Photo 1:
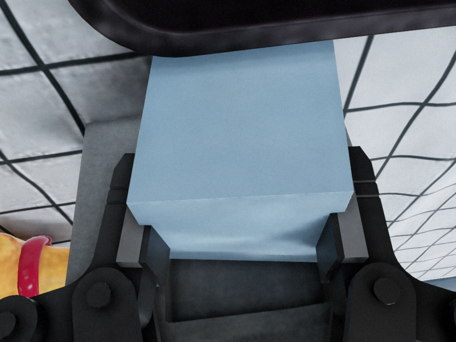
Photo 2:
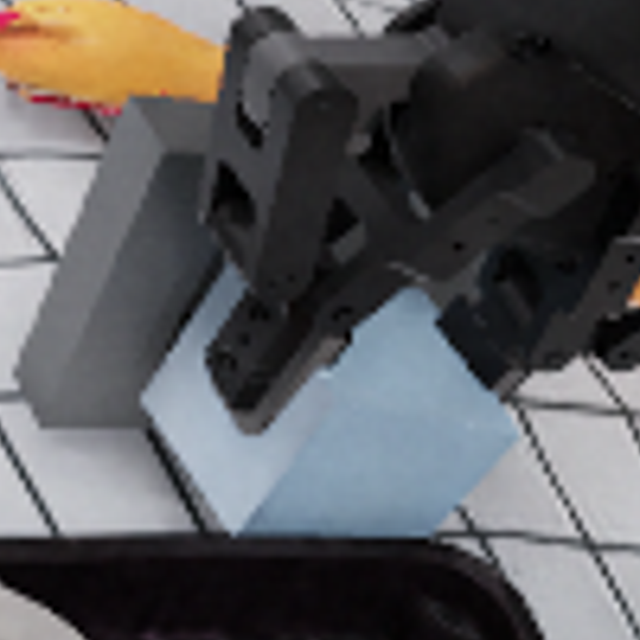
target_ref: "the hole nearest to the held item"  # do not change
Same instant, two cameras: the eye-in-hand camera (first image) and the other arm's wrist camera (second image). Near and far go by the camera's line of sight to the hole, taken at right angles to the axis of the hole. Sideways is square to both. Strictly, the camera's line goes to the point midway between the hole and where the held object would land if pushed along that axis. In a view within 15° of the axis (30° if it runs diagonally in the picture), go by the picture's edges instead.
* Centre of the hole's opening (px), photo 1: (240, 231)
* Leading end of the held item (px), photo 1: (241, 187)
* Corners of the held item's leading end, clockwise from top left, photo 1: (176, 126), (310, 127), (322, 262), (159, 258)
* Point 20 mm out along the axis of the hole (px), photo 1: (241, 204)
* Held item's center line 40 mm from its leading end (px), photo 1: (241, 117)
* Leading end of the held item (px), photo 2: (281, 341)
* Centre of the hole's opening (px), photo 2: (303, 289)
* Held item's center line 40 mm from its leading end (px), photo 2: (360, 465)
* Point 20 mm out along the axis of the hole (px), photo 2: (341, 352)
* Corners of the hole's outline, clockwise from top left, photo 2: (240, 202), (448, 229), (356, 367), (162, 353)
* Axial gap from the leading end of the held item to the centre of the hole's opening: 4.6 mm
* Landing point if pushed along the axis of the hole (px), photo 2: (273, 327)
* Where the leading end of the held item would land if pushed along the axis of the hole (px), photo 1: (241, 193)

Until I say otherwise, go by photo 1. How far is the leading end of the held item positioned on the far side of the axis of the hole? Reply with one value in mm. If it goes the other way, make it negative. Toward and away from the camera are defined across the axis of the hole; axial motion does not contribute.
+14.5

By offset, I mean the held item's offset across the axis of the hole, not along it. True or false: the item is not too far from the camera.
False

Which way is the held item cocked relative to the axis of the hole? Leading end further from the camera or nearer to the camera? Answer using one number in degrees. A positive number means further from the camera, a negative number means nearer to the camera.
+3.7

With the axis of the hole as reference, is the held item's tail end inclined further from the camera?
No

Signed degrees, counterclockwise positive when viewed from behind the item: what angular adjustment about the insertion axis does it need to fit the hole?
+8.1

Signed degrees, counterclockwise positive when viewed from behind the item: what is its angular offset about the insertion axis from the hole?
-8.1

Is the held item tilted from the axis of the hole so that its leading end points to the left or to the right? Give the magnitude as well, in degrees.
Right, 0.4°
